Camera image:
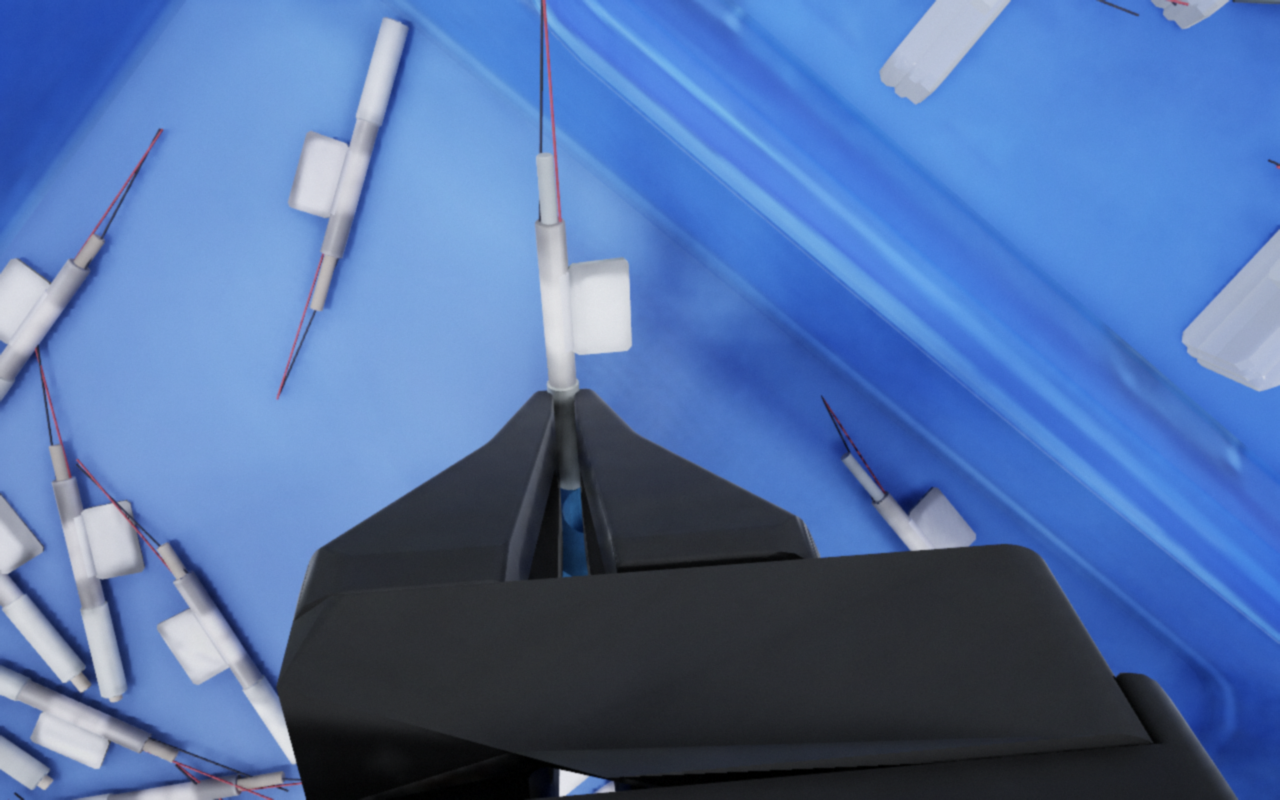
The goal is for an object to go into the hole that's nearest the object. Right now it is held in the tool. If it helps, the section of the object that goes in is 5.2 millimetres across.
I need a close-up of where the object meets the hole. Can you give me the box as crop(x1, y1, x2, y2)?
crop(470, 320, 740, 590)
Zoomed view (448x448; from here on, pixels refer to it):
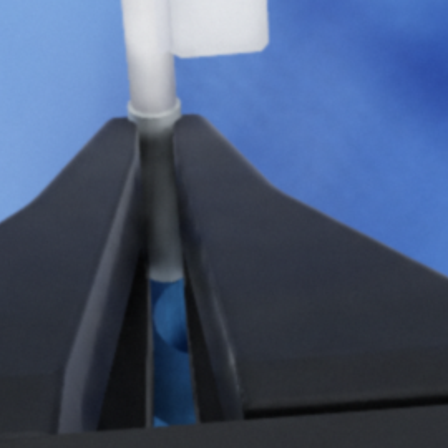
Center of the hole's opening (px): [206, 313]
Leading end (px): [167, 269]
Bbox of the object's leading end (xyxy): [142, 254, 191, 284]
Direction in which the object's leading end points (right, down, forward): [0.03, 0.85, 0.53]
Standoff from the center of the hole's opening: 3.6 mm
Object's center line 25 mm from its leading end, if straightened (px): [153, 94]
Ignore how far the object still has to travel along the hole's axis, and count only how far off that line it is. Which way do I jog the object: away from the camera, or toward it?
toward
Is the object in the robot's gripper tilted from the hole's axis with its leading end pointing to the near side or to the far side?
Near side
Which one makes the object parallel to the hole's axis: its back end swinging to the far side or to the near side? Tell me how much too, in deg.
Near side, 12.8 deg
